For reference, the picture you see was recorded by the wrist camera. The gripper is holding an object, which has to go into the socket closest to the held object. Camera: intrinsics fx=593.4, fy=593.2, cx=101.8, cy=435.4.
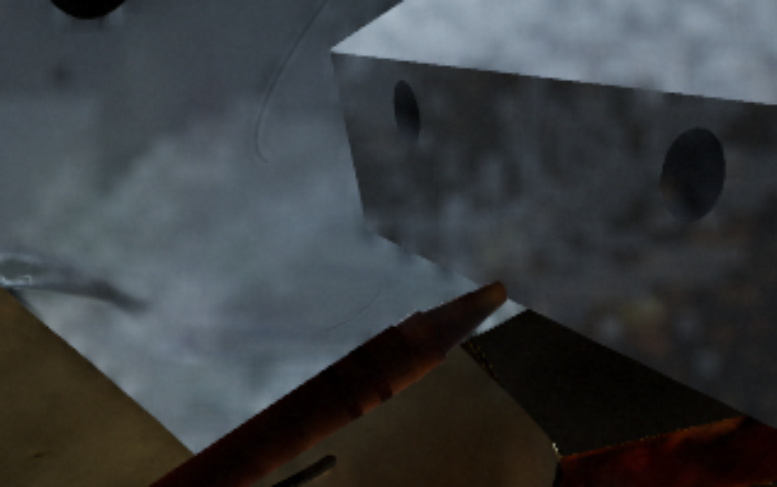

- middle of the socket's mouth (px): (691, 177)
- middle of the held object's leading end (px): (503, 290)
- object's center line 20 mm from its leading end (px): (373, 373)
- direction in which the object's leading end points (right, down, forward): [0.79, -0.56, -0.26]
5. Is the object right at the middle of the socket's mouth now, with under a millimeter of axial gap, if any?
no
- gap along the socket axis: 29 mm
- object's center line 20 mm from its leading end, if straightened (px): (376, 366)
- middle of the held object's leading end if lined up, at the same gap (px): (502, 291)
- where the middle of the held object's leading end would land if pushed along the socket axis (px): (693, 175)
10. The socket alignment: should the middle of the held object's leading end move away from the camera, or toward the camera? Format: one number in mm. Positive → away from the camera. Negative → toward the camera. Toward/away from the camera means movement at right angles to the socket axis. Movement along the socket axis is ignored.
0
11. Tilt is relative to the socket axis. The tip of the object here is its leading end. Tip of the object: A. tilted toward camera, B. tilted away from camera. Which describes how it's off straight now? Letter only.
A
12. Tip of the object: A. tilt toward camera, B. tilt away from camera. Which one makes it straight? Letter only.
B
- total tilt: 11°
